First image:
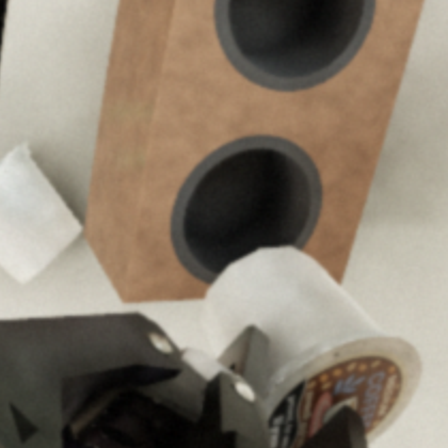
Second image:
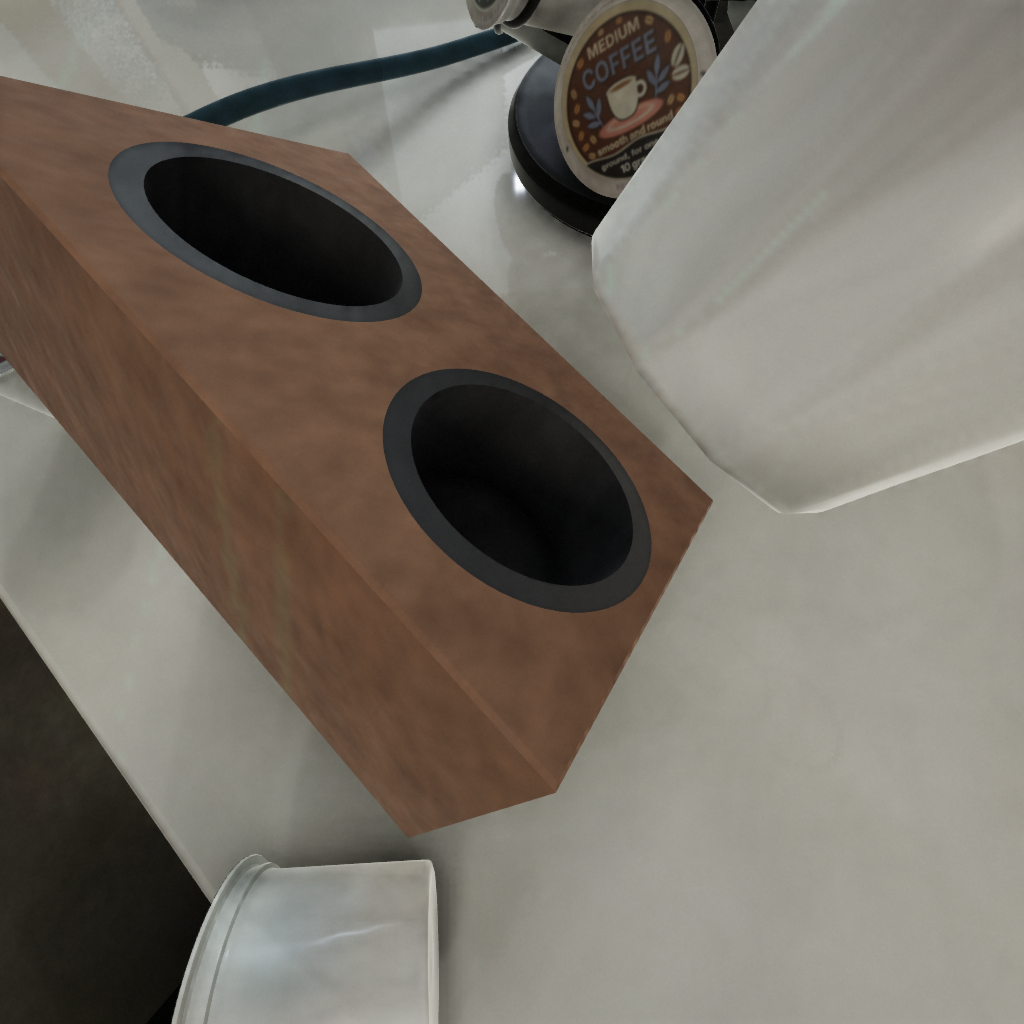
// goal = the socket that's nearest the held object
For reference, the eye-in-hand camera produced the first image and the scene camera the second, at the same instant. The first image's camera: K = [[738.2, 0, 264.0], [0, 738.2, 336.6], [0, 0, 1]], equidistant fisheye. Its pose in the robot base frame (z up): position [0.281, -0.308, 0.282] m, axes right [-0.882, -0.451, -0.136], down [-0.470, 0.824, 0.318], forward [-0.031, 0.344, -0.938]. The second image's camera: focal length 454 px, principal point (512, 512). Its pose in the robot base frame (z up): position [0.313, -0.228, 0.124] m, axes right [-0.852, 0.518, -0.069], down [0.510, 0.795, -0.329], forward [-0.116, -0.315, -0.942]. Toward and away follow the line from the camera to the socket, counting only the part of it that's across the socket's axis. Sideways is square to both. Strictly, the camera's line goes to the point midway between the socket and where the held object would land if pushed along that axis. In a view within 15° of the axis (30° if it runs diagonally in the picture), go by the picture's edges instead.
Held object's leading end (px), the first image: (260, 296)
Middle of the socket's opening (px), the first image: (249, 214)
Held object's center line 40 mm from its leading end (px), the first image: (326, 396)
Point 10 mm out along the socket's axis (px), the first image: (263, 227)
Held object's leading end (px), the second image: (707, 371)
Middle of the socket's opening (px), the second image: (532, 473)
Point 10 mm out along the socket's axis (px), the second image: (563, 435)
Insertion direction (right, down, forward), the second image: [-0.48, 0.58, 0.66]
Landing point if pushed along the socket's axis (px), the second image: (541, 541)
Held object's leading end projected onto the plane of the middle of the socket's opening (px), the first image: (212, 242)

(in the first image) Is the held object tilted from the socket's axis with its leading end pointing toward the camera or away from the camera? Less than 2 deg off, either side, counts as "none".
Toward

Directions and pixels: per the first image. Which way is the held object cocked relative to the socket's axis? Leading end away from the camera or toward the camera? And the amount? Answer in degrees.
Toward, 6.4 deg

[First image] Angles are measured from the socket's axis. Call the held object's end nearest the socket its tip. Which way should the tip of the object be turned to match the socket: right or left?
Left
